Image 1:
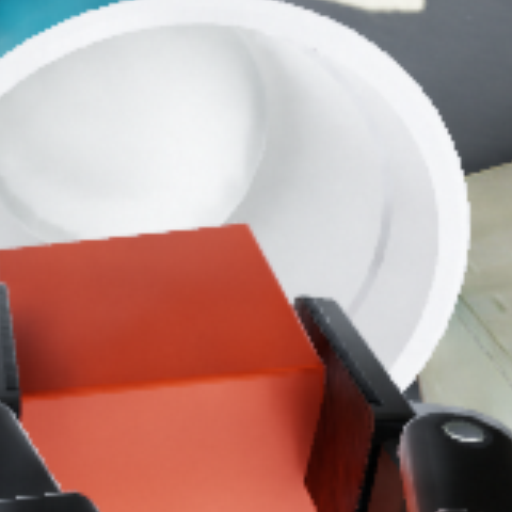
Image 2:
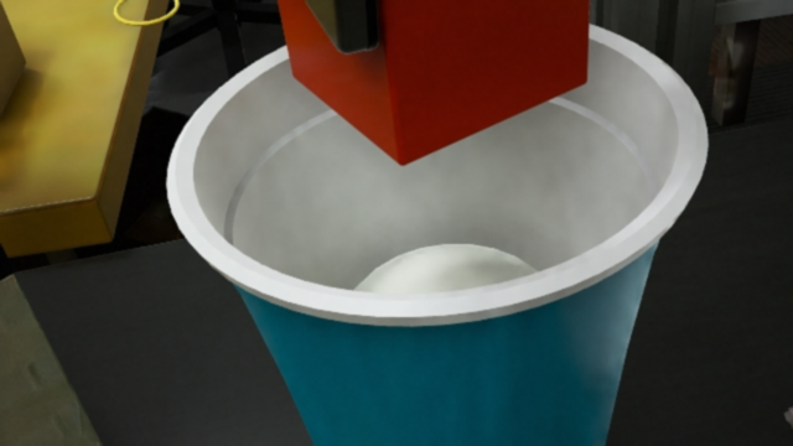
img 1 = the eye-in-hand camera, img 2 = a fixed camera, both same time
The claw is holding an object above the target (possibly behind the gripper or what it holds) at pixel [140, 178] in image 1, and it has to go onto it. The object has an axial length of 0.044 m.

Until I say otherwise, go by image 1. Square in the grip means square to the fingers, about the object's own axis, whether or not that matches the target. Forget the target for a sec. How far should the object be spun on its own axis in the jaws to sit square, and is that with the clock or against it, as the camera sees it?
10 degrees with the clock

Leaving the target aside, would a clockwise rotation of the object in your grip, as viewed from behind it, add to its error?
No

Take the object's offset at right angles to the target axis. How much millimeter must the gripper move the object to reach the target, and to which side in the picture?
12.0 mm to the right

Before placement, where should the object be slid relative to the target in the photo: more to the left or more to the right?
It should be slid more to the right.

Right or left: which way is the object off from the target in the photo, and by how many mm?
Left, 12.0 mm

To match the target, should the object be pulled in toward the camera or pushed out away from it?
Pulled in

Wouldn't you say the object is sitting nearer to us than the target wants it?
No
